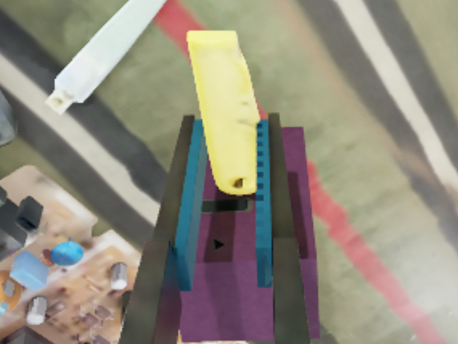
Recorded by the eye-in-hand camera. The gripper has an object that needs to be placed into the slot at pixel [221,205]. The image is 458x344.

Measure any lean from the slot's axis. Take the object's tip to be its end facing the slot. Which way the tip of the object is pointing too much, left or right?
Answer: It points too much to the right.

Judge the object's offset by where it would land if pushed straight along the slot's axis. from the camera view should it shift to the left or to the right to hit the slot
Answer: to the left

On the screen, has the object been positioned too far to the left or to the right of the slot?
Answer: It has been positioned too far to the right.

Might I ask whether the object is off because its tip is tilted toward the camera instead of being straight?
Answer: No

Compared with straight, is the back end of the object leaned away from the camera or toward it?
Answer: Toward the camera

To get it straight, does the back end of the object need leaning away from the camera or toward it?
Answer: Away from the camera
